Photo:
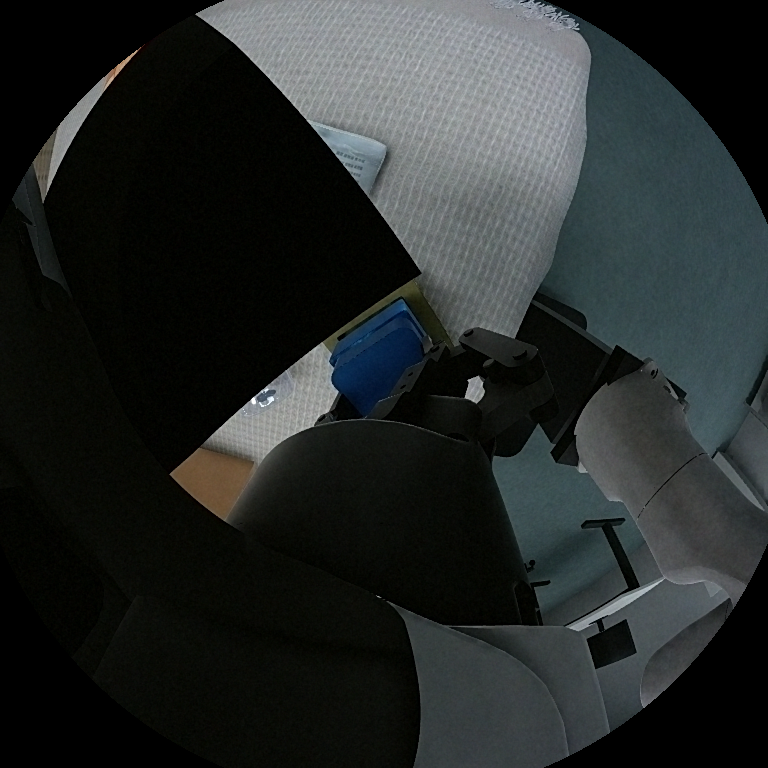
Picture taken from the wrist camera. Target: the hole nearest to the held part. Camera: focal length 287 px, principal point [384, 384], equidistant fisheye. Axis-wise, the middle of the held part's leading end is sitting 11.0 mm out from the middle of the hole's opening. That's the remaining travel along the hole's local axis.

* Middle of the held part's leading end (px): [391, 352]
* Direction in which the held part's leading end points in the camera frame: [0.00, -0.47, 0.88]
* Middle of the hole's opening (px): [390, 348]
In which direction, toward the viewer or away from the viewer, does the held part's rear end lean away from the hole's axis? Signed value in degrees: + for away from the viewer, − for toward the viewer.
-1
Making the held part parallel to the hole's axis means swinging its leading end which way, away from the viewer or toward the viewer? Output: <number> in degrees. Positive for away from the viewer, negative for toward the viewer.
-1
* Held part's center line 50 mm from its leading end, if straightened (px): [390, 382]
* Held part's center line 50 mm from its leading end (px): [392, 381]
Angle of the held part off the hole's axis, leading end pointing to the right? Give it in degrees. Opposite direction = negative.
-2
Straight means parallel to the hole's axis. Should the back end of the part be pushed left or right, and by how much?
Left, 2°
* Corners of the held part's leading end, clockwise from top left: [335, 343], [402, 298], [444, 361], [381, 400]
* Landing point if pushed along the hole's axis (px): [391, 347]
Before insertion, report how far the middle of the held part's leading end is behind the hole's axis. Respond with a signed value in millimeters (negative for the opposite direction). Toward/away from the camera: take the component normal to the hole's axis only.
-0.4
